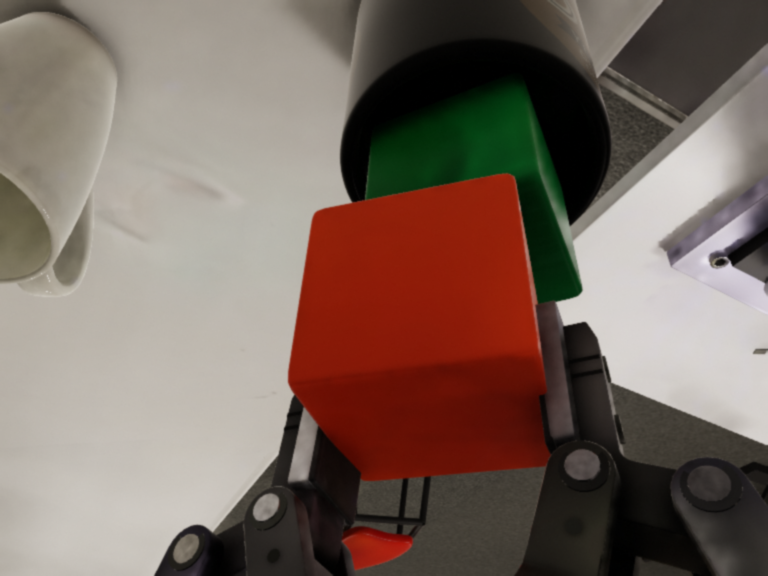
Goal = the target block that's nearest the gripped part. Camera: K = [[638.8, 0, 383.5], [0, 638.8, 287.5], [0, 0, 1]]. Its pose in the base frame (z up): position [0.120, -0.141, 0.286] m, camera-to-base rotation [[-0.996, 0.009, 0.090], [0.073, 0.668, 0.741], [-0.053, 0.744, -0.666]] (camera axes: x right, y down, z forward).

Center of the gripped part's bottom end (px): (432, 257)
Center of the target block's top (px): (477, 266)
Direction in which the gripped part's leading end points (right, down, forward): [0.04, -0.77, 0.64]
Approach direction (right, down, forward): [0.05, -0.74, 0.67]
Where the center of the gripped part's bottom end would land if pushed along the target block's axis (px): (432, 239)
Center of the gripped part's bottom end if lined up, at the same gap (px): (478, 283)
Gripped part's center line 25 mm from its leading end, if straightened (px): (432, 331)

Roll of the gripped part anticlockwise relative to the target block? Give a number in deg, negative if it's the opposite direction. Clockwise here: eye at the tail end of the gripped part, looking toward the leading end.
-9

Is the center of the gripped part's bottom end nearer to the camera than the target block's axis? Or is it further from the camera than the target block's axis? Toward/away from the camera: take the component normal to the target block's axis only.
Nearer

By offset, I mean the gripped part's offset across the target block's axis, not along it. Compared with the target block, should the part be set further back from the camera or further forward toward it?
Further back

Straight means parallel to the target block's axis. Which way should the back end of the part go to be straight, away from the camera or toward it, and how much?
Toward the camera, 2 degrees.

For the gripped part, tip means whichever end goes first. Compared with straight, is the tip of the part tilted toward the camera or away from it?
The tip is tilted 2° toward the camera.

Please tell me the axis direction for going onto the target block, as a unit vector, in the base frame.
[0.00, 0.00, -1.00]

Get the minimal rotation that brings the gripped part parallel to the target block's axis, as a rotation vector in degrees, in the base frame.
[2, 1, 0]

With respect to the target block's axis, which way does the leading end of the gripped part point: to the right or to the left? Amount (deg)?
1 degree left

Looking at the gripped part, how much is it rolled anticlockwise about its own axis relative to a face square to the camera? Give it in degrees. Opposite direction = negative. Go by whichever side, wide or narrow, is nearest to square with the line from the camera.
+13

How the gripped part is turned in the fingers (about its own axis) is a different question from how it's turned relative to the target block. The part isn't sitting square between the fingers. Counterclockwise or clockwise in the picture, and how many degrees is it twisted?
Clockwise, 7°

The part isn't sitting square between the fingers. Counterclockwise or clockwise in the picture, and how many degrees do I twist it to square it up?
Counterclockwise, 7°

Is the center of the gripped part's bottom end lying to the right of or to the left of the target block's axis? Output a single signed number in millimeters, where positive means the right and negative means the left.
-12

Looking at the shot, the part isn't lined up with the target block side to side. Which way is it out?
Left

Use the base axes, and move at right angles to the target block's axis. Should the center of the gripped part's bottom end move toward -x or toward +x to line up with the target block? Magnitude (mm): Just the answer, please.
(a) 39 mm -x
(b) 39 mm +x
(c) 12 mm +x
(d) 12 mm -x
d
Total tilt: 2 degrees
